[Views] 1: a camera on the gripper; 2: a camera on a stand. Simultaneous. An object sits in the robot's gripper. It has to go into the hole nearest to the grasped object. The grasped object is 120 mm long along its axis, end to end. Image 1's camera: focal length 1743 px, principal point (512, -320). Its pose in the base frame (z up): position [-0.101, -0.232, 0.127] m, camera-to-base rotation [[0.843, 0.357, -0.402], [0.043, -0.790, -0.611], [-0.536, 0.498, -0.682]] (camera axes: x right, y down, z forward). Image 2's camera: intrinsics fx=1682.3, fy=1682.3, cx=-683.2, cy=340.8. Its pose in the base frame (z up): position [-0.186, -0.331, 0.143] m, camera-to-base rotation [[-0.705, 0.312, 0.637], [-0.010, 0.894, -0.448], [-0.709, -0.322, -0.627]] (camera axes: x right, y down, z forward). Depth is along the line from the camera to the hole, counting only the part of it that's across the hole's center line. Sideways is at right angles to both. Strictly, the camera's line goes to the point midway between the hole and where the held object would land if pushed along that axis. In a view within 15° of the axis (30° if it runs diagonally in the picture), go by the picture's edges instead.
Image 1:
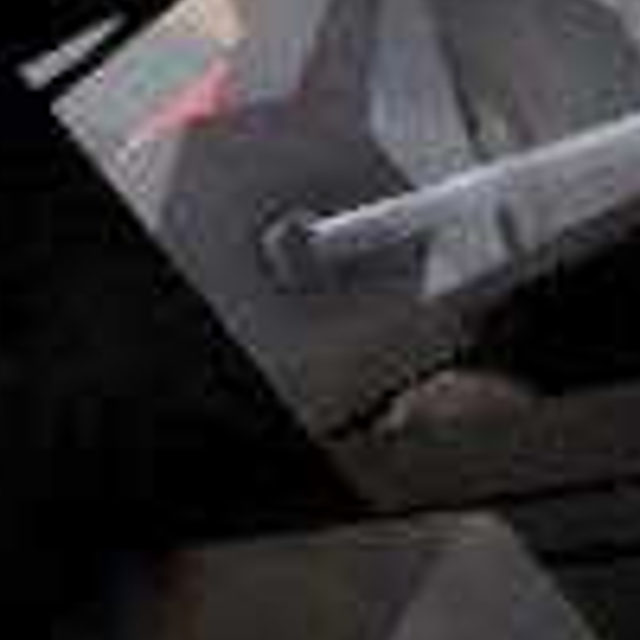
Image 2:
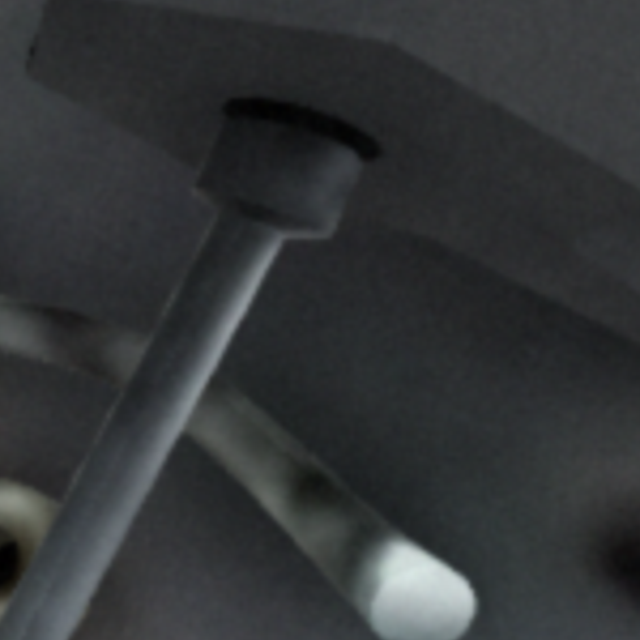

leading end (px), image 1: (295, 253)
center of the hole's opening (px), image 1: (296, 251)
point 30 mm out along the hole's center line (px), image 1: (451, 190)
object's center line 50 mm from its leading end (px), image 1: (621, 141)
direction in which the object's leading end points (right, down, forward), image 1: [-0.61, 0.40, 0.69]
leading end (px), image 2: (293, 139)
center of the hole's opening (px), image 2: (300, 129)
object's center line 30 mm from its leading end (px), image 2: (45, 612)
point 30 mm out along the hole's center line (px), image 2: (65, 607)
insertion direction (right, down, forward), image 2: [0.43, -0.90, -0.02]
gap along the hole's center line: 1 mm
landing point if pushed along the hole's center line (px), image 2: (299, 126)
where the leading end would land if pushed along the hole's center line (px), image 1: (291, 254)
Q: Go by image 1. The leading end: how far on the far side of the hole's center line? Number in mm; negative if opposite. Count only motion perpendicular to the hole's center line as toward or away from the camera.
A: -1
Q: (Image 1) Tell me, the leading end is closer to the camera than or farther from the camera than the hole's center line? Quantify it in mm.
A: closer, 1 mm
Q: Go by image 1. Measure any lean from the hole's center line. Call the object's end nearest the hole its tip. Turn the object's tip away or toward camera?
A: away
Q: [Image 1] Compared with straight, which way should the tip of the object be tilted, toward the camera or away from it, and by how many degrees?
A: Away from the camera, 4.3°
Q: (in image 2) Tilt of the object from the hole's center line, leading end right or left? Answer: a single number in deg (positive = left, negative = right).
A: -1.3
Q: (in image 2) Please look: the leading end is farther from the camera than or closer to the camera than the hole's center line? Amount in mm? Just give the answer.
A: closer, 1 mm
